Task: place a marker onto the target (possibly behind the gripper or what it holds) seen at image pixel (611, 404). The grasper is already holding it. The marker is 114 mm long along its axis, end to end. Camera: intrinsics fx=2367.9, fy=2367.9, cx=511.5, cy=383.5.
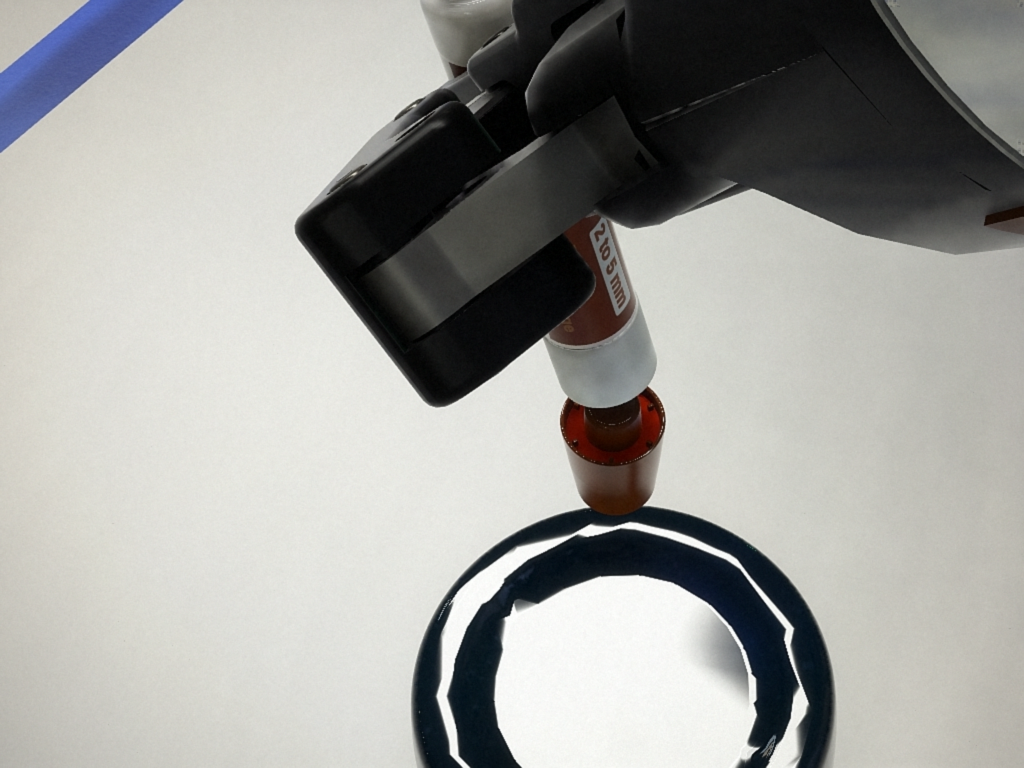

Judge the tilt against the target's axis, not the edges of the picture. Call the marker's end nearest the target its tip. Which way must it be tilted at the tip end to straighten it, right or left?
left

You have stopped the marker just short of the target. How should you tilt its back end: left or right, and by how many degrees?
Right, 11°

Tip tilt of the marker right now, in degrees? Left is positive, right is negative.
-11°

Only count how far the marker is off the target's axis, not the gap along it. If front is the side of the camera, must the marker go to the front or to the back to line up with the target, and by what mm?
To the front, 3.6 mm.

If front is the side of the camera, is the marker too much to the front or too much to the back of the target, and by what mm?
Too much to the back, 3.6 mm.

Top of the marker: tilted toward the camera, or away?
Away

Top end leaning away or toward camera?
away
